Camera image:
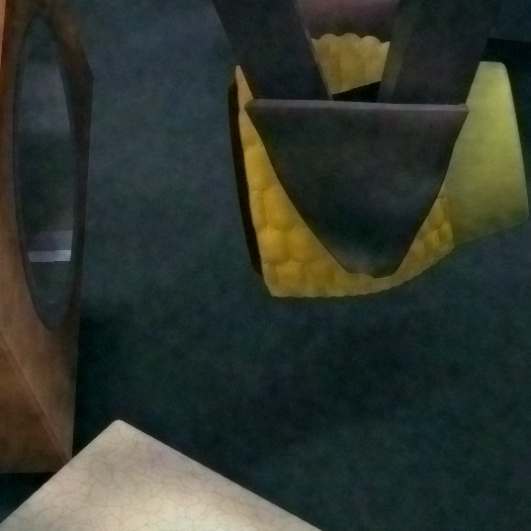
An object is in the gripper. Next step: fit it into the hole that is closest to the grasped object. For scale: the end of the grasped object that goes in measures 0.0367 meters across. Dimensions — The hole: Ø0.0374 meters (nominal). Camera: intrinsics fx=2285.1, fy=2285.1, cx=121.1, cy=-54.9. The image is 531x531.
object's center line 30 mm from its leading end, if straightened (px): (455, 168)
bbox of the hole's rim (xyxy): [18, 38, 73, 303]
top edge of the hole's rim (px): (41, 38)
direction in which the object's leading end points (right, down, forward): [-0.98, 0.15, 0.11]
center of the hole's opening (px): (47, 170)
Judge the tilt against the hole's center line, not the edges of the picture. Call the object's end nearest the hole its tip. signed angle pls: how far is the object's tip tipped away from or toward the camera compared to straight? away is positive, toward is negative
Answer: -3°
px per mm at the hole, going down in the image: 7.1
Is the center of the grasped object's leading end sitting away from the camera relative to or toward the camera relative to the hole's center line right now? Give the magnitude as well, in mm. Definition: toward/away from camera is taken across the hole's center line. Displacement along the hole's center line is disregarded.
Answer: away, 5.5 mm
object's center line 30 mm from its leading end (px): (453, 149)
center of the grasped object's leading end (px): (242, 177)
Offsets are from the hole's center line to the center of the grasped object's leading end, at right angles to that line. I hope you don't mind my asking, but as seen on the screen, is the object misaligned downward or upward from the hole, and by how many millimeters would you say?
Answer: Downward, 2.3 mm
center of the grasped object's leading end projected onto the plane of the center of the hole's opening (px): (56, 186)
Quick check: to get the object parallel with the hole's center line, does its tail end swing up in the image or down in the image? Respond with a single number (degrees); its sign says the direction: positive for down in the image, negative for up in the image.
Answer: 5
